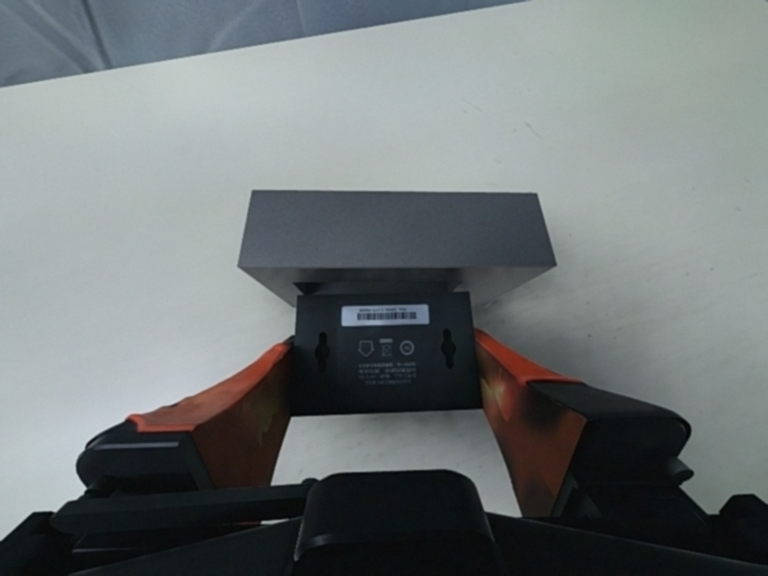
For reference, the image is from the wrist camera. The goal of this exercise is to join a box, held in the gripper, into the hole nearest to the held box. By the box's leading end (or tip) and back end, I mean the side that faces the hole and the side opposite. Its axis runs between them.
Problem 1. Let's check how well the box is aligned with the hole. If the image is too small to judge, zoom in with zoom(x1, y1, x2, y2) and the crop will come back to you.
zoom(250, 230, 550, 530)
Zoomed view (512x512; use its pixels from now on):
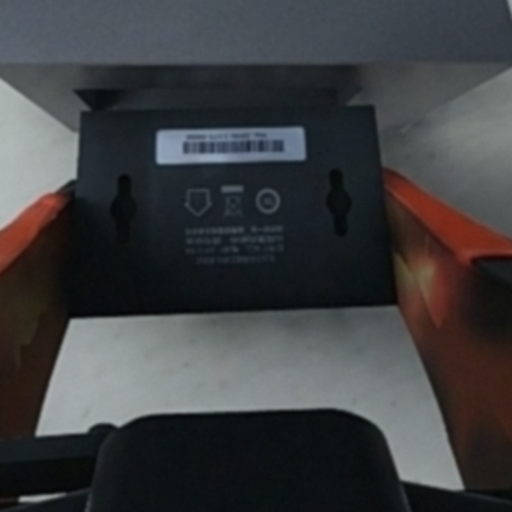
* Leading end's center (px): (228,116)
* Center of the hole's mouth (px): (219,101)
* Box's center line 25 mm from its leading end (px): (230,200)
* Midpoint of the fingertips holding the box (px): (231,196)
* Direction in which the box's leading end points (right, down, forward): [-0.03, -0.97, 0.25]
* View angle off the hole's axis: 72°
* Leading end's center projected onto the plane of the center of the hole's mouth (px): (227,101)
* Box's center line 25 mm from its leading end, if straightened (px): (230,200)

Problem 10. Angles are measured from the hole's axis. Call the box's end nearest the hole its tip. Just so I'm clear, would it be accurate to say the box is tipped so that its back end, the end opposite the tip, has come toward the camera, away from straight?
No

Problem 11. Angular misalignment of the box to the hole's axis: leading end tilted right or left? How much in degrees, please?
0°

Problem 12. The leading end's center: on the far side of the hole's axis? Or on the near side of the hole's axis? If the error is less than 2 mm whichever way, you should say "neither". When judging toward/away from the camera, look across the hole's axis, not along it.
neither
